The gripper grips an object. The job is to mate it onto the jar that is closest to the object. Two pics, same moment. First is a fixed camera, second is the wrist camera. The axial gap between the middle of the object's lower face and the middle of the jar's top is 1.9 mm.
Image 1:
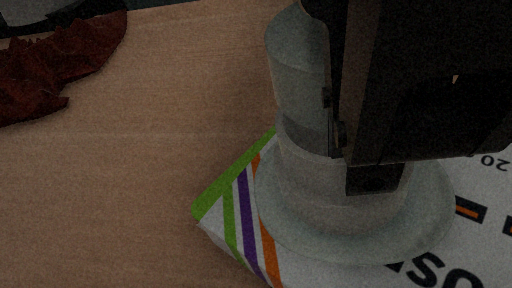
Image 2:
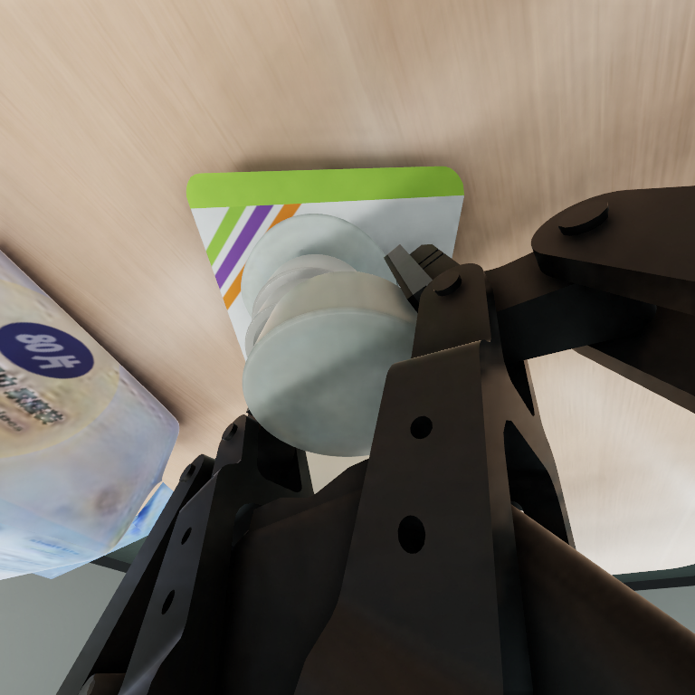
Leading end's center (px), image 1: (347, 82)
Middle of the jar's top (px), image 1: (338, 113)
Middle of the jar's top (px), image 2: (307, 356)
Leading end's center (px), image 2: (346, 349)
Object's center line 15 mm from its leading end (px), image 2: (346, 380)
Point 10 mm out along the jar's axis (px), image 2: (303, 375)
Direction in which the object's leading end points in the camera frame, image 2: [0.00, -0.58, 0.81]
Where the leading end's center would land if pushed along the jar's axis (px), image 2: (346, 346)
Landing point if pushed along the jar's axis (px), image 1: (347, 86)

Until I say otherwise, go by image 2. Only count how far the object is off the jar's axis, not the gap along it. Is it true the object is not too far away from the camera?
Yes

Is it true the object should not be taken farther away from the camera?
No

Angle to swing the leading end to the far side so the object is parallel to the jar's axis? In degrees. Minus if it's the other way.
0.6

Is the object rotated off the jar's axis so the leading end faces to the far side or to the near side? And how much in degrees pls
0.6° to the near side

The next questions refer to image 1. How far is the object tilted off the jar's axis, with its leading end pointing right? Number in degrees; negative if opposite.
-1.1
